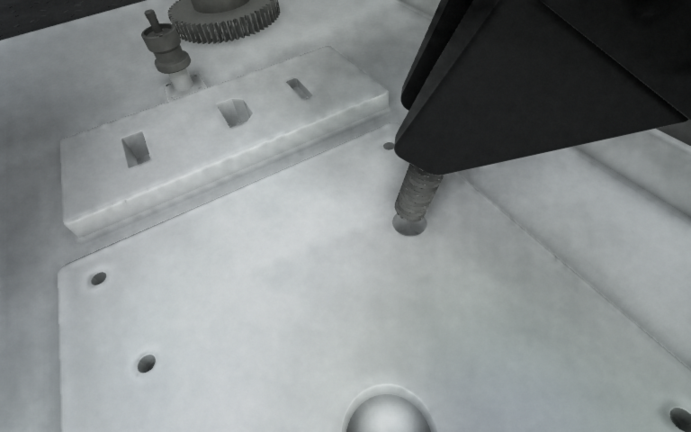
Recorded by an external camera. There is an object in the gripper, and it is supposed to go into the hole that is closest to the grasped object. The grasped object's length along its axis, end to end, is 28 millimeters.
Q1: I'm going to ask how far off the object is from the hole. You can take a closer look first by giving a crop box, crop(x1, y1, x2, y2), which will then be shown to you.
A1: crop(360, 160, 460, 260)
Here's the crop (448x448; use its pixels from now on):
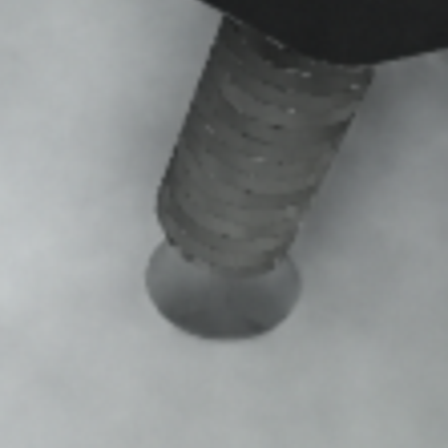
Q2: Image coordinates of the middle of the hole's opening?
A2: [222, 276]
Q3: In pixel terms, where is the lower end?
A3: [221, 222]
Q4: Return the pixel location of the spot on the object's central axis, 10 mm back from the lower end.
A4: [271, 106]
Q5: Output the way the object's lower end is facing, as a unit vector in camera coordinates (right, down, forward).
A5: [-0.12, 0.60, 0.79]
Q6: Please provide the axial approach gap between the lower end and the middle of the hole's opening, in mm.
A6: 4
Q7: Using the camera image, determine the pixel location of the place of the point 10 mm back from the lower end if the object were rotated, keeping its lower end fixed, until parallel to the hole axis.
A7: [231, 101]
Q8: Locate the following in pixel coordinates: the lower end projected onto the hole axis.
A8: [226, 232]
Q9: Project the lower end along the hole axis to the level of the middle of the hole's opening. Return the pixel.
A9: [218, 267]
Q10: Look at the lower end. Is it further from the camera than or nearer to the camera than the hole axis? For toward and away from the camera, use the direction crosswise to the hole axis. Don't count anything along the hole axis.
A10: further
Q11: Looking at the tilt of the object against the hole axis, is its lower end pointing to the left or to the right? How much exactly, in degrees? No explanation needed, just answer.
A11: 12.4 degrees left
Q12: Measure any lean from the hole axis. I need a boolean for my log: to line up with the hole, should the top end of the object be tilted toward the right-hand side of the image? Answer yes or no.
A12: no
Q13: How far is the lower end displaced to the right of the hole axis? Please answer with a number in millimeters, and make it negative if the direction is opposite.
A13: 0
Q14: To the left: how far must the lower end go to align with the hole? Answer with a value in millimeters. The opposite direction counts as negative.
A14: 0
